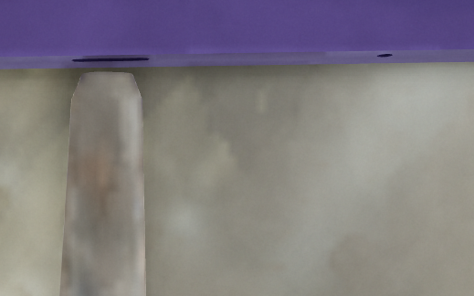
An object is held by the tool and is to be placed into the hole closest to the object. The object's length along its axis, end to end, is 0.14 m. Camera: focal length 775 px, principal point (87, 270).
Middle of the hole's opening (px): (110, 59)
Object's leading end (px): (107, 73)
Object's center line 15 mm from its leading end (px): (105, 167)
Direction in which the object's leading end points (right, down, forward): [0.02, -0.99, 0.13]
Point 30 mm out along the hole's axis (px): (111, 250)
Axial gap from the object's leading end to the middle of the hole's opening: 2 mm
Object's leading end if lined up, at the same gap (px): (110, 75)
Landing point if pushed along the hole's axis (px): (107, 57)

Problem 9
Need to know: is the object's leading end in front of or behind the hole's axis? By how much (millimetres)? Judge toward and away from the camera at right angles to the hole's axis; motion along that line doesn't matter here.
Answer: In front, 2 mm

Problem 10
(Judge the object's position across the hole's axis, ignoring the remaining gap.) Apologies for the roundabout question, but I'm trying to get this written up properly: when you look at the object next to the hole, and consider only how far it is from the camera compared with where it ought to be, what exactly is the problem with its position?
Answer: It's too close to the camera

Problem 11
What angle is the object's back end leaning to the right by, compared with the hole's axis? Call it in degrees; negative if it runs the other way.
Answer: -1

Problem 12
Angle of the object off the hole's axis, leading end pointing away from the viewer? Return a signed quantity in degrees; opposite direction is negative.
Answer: 11

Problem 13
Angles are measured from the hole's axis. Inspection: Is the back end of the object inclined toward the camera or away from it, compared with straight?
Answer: The back end is inclined 11° toward the camera.
